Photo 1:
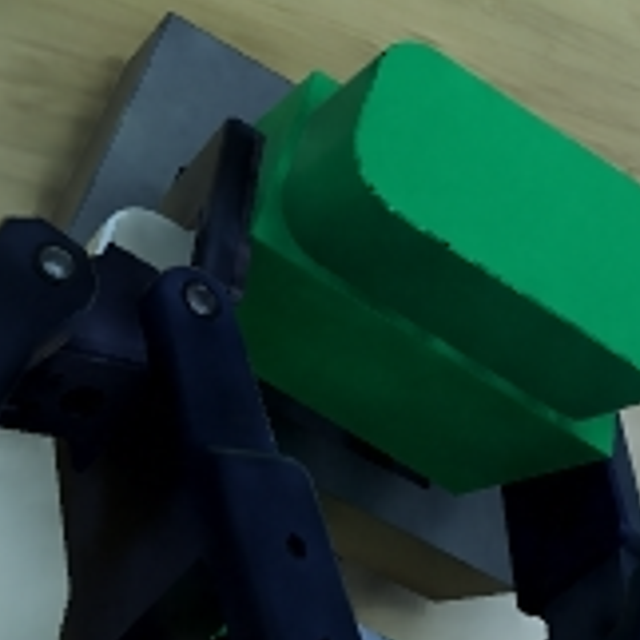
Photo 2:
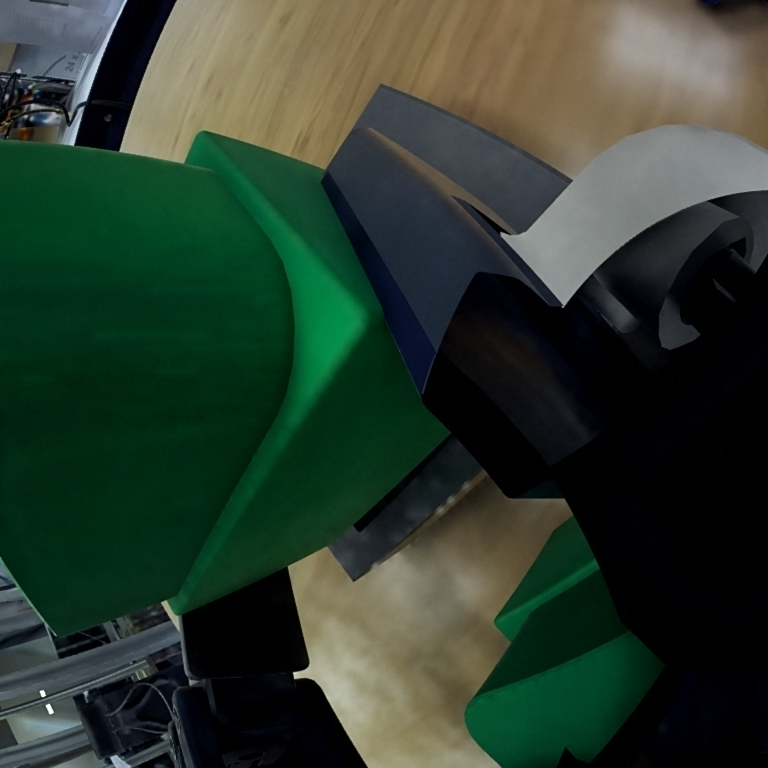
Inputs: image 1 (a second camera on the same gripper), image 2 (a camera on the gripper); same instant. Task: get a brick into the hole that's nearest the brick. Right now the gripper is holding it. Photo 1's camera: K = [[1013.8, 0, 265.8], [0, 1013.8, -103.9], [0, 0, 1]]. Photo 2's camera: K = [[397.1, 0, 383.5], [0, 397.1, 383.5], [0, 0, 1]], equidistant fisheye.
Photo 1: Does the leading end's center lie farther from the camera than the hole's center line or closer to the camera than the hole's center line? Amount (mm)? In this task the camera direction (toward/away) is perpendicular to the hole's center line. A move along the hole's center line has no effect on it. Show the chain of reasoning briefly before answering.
Photo 1: leading end at (331, 319), hole at (300, 321)
Photo 2: leading end at (362, 399), hole at (386, 390)
Let g be the gap along the axis, d the offset away from photo 1's camera, and s the offset downward in photo 1
s ≈ 2.2 mm
In photo 1 it looks 5.0 mm out along the axis: 0.54 g + 0.84 d - 0.01 s = 5.0
In photo 2 it looks 4.6 mm out along the axis: 0.62 g - 0.08 d - 0.78 s = 4.6
Solving: g = 10.1 mm, d = -0.5 mm
Final answer: Closer, 0.5 mm
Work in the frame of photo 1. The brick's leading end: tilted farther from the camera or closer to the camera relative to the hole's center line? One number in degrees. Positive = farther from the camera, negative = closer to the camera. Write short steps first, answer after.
Leading end at (331, 319)
50 mm back along its center line: (508, 226)
If it were straight, that would be at (507, 227)
The difference has a component of 1.5 px farther from the camera
At about 4.98 px/mm, that's 1.5 / 4.98 = 0.3 mm
Its tail end leans asin(0.3 / 50) = 0° that way
Final answer: 0
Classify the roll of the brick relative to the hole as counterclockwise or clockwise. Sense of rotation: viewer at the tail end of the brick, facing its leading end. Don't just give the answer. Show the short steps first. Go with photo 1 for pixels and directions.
Across its leading end, its midline runs from (182, 228) to (474, 407)
Matched to the hole, that would run from (179, 236) to (476, 399)
So it's rolled about 3° clockwise
Final answer: Clockwise
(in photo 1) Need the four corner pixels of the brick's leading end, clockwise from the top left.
(214, 155), (488, 327), (458, 498), (146, 310)
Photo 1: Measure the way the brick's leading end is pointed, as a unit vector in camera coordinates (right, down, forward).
[-0.46, 0.55, 0.69]
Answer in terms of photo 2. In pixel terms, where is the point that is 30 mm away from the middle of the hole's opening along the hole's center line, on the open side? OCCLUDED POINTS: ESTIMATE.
(264, 413)
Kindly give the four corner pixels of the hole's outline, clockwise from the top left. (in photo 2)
(420, 211), (554, 319), (359, 533), (286, 432)
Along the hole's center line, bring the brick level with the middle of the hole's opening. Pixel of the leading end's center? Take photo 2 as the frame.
(395, 392)
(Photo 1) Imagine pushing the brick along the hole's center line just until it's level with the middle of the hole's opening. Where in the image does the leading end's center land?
(304, 334)
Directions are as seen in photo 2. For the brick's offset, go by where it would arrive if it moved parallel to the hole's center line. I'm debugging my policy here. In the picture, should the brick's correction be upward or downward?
Upward
